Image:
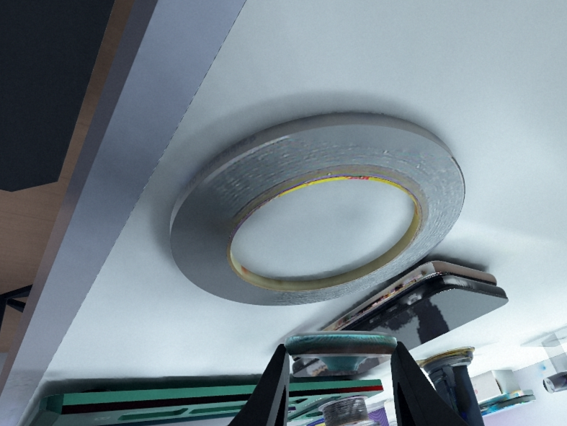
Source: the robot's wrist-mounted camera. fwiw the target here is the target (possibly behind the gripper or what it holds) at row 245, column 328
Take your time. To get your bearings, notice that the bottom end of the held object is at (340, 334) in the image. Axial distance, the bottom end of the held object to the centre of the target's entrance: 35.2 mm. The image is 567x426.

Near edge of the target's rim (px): (313, 183)
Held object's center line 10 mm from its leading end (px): (340, 360)
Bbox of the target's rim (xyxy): [230, 179, 419, 290]
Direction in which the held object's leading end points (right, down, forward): [-0.01, -0.96, 0.28]
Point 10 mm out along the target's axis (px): (333, 266)
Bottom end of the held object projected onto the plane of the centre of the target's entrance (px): (321, 258)
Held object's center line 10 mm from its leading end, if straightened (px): (346, 358)
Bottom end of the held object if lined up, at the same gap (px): (348, 323)
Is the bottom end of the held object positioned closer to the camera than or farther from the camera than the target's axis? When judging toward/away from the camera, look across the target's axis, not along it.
Farther
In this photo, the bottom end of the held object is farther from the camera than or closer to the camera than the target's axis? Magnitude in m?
0.0091 m farther
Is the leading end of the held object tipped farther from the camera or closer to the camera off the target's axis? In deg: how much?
13° closer
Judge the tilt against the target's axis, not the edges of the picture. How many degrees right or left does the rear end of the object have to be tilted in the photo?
14° right.
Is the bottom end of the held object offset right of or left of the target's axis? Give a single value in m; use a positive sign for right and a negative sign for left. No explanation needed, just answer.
-0.0040
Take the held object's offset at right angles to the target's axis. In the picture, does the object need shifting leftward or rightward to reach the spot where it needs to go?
It needs shifting rightward.
